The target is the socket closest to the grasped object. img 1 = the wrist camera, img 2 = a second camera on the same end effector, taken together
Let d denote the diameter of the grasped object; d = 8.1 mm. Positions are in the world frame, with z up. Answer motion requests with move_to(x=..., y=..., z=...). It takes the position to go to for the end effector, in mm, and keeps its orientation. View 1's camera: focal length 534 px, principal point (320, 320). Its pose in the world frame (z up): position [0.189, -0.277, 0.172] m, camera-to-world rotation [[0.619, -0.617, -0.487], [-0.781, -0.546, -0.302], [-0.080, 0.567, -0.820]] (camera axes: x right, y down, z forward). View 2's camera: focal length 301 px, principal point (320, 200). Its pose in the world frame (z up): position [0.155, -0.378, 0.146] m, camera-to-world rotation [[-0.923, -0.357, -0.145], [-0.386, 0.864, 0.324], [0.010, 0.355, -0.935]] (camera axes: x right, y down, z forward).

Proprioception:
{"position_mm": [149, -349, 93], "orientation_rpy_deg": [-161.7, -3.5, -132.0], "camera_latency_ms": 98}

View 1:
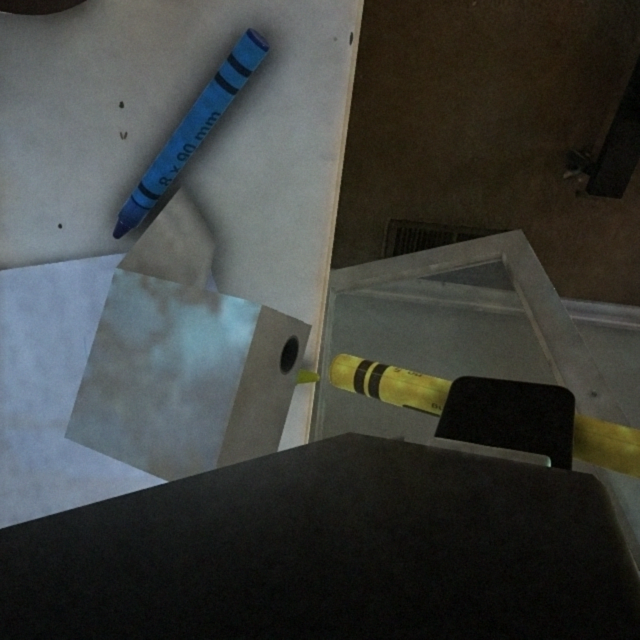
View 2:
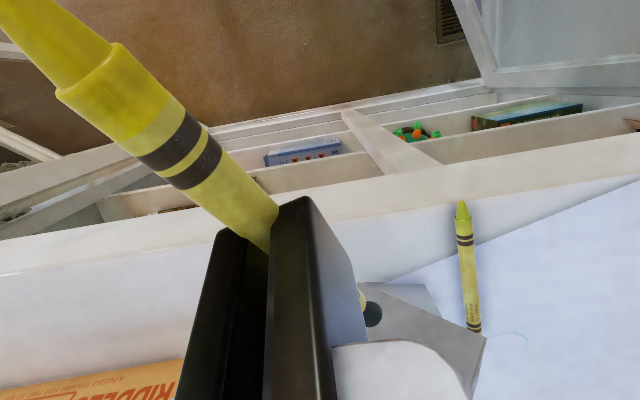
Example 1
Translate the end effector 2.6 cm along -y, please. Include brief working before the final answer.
Now at [149, -349, 93]
Move by [0, -26, 0]
x: 149 + 0 = 149
y: -349 - 26 = -375
z: 93 + 0 = 93
So: move_to(x=149, y=-375, z=93)
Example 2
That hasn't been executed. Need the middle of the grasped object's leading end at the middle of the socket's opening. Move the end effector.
move_to(x=138, y=-341, z=84)
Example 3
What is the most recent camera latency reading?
98 ms
